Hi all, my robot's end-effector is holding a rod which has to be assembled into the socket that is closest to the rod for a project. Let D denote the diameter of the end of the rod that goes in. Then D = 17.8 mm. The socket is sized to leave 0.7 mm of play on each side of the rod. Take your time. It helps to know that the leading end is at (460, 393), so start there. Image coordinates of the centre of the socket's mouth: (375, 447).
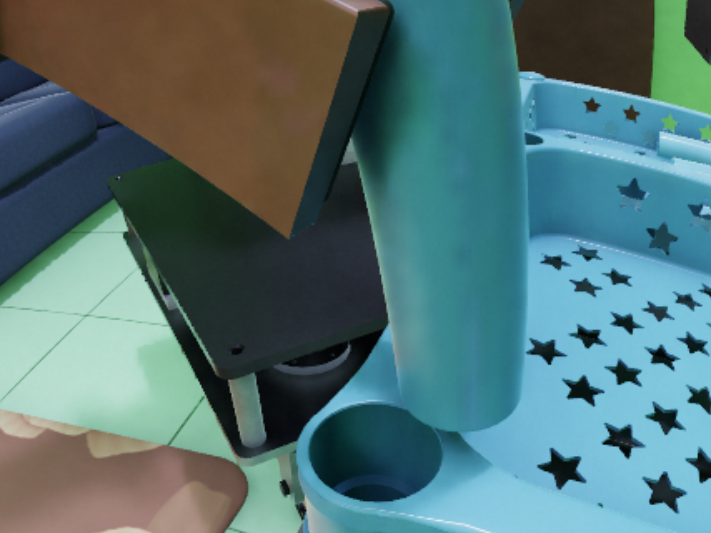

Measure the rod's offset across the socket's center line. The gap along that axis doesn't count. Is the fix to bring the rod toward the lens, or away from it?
Toward the lens, 6.2 mm.
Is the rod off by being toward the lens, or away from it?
Away from the lens, 6.2 mm.
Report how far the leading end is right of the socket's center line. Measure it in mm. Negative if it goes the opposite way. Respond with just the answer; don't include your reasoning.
11.6
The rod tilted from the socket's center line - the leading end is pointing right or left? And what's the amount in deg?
7° right
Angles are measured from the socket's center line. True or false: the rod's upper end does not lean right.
true
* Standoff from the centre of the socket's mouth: 6.2 mm
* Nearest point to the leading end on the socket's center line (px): (376, 415)
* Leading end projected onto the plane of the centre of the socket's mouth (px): (456, 425)
